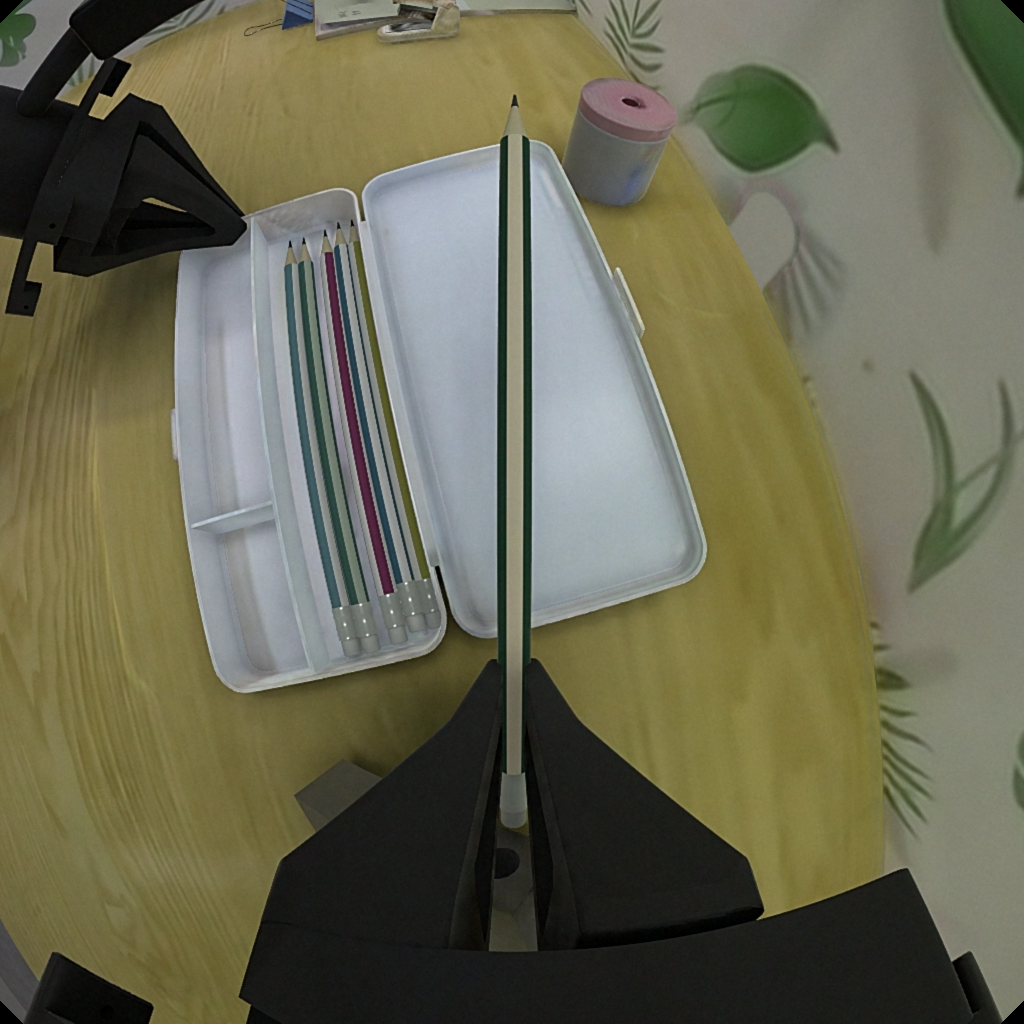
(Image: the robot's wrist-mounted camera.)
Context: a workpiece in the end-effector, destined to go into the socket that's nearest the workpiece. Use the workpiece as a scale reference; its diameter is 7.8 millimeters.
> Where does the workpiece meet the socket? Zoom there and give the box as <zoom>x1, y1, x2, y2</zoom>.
<zoom>430, 690, 620, 880</zoom>
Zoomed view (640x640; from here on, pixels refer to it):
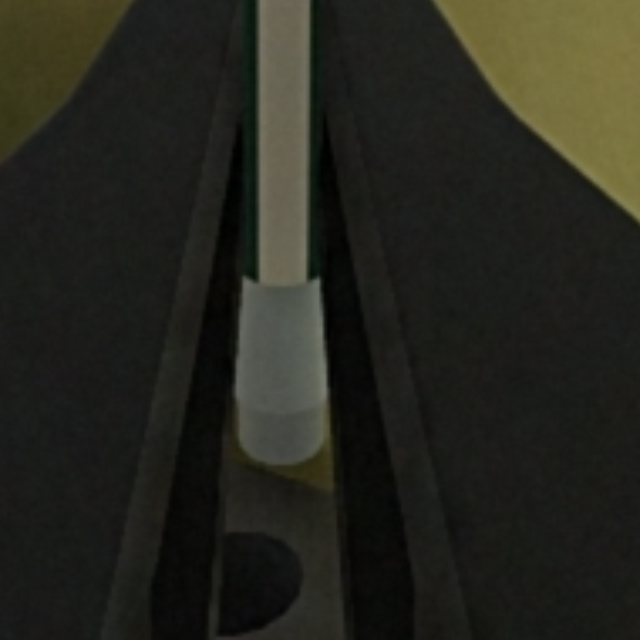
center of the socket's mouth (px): [233, 583]
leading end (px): [281, 443]
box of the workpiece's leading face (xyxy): [238, 418, 323, 470]
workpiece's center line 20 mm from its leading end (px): [282, 241]
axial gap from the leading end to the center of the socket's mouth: 1.7 mm
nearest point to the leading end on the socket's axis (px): [228, 570]
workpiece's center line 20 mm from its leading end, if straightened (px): [223, 267]
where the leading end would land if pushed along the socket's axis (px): [285, 457]
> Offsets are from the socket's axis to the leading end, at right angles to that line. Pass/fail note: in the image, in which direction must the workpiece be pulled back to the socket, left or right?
Left
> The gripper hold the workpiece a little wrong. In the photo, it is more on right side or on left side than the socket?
Right side
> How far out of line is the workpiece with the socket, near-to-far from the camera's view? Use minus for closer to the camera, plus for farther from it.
+11.1 mm
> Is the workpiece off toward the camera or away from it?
away
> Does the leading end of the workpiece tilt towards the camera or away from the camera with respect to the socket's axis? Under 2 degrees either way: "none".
towards
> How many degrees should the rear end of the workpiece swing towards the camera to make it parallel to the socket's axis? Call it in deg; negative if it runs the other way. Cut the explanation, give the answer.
4
